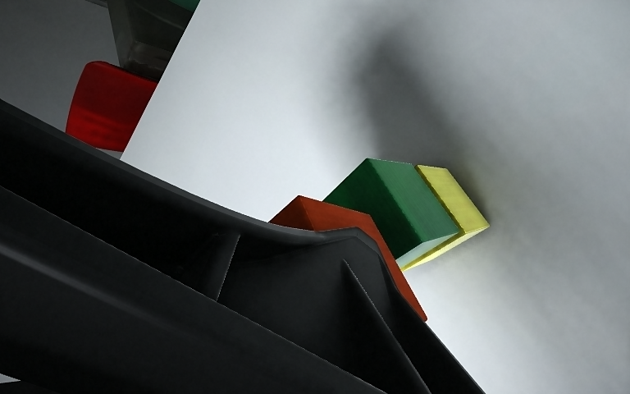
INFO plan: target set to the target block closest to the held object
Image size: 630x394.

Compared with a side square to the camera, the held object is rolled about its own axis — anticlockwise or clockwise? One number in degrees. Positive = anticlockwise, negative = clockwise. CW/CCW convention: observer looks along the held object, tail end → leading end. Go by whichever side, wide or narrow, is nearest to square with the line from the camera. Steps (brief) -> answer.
Across its leading end, its midline runs from (331, 242) to (379, 344)
Square to the camera, that would run from (347, 235) to (360, 348)
So it's rolled about 22° anticlockwise
Answer: 22
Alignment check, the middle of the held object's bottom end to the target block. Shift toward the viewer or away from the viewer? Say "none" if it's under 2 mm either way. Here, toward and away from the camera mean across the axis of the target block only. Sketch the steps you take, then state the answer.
Leading end at (353, 289), target block at (358, 224)
Gap along the axis ≈ 17.9 mm
Pushed straight on, it lands at (374, 280)
Its miss has a component of 0.6 px toward the viewer
Scale that way ≈ 1.6 px/mm
Offset = 0.6 / 1.6 = 0.4 mm
Answer: none
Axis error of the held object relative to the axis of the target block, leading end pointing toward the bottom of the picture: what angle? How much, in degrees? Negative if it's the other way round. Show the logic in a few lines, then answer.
Leading end at (353, 289)
10 mm back along its center line: (341, 290)
If it were straight, that would be at (339, 294)
The difference has a component of 4.0 px toward the top of the picture
At about 2.4 px/mm, that's 4.0 / 2.4 = 1.7 mm
Its tail end leans asin(1.7 / 10) = 10° that way, so its leading end points toward the bottom of the picture
Answer: 10
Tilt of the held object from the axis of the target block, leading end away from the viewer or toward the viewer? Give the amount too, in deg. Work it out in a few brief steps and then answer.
If it were straight, the held object would be seen about 40° from end-on
It's seen about 32° from end-on
Its tail end leans 40 - 32 = 8° toward the viewer, so its leading end points away from the viewer
Answer: 8° away
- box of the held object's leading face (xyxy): [298, 213, 429, 365]
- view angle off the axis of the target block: 36°
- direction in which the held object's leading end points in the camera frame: [0.63, 0.18, 0.76]
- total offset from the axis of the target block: 29.2 mm
